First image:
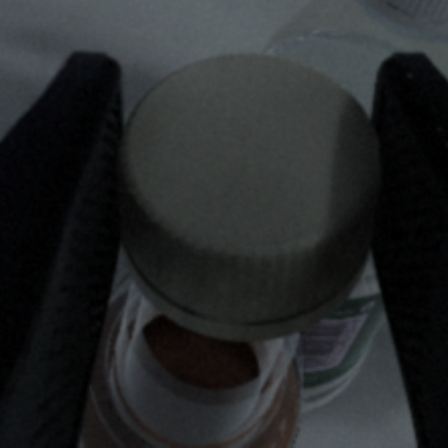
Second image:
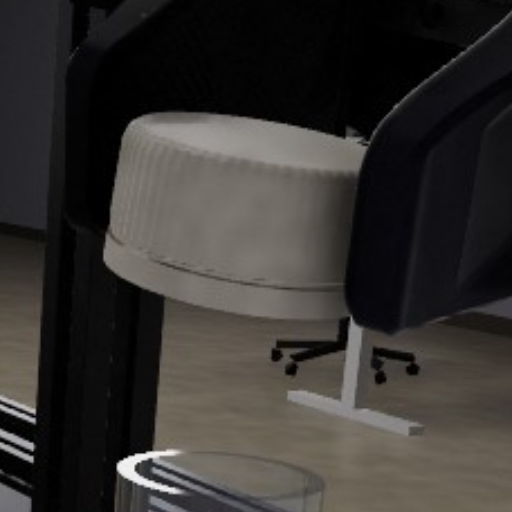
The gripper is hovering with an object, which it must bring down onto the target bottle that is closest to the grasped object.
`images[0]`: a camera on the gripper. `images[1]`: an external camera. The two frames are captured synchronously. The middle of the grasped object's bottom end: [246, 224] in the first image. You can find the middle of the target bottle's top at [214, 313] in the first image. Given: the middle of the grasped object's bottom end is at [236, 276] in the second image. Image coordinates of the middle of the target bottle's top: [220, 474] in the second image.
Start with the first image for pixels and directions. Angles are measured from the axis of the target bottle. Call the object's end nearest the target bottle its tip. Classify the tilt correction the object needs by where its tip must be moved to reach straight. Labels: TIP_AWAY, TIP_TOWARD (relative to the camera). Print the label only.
TIP_AWAY

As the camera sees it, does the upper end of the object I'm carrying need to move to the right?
Yes

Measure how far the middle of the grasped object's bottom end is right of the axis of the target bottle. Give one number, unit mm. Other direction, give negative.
0.1

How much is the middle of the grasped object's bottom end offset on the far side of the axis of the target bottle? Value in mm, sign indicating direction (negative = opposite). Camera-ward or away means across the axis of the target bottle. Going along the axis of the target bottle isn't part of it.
0.3
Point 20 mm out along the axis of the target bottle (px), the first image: [239, 241]
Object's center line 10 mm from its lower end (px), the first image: [249, 173]
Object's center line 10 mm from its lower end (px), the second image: [253, 191]
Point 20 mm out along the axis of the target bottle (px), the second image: [235, 309]
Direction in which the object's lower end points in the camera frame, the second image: [-0.14, 0.90, 0.41]
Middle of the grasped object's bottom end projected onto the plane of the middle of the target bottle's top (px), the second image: [219, 474]
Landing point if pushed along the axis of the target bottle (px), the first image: [215, 312]

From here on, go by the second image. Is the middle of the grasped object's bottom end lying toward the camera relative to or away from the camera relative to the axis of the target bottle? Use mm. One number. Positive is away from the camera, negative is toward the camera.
-0.2
